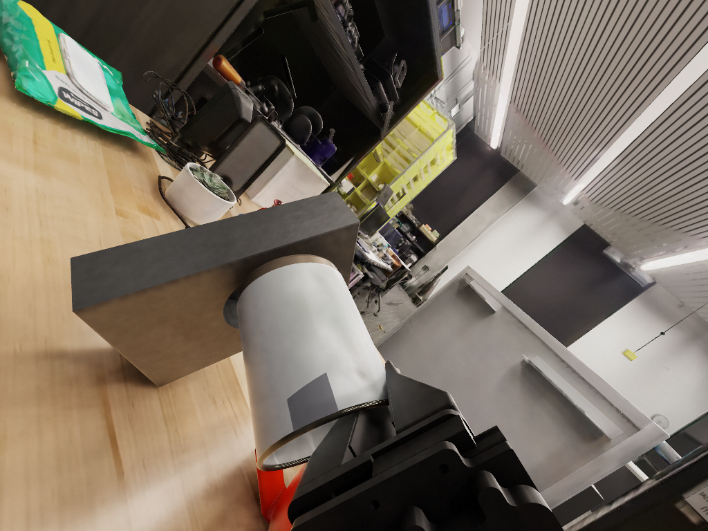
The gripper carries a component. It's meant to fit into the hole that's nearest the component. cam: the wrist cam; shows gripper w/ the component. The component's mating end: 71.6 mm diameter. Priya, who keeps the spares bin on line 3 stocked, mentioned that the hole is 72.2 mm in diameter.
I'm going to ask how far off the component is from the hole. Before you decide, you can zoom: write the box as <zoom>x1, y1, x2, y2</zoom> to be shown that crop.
<zoom>100, 80, 450, 430</zoom>
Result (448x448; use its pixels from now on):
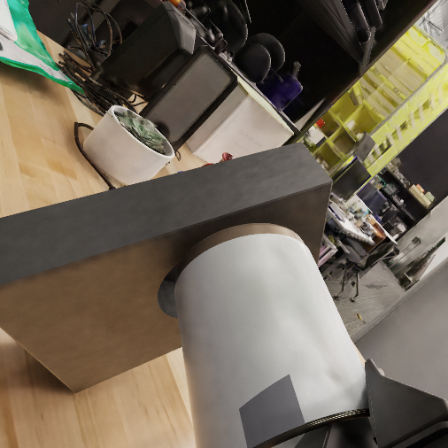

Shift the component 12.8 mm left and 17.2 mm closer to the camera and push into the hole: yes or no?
No. That move goes the wrong way. Tilt the component's tail end 9° right and 4° farther from the camera, pivoting on its leading end. Move the component 12.8 mm left and 17.2 mm farther from the camera. Then push it straight in.

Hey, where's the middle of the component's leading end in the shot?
(243, 266)

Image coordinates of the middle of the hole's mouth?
(223, 280)

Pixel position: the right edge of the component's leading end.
(303, 244)

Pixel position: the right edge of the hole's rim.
(279, 251)

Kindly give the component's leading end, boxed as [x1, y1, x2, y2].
[175, 221, 303, 303]

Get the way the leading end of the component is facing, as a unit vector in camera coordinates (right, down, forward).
[-0.36, -0.72, 0.60]

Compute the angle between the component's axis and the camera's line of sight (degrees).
53

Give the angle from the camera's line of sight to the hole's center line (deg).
57

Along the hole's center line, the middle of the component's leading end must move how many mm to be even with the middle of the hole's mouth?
9.0 mm

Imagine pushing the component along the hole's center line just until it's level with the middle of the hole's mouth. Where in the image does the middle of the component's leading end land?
(236, 254)
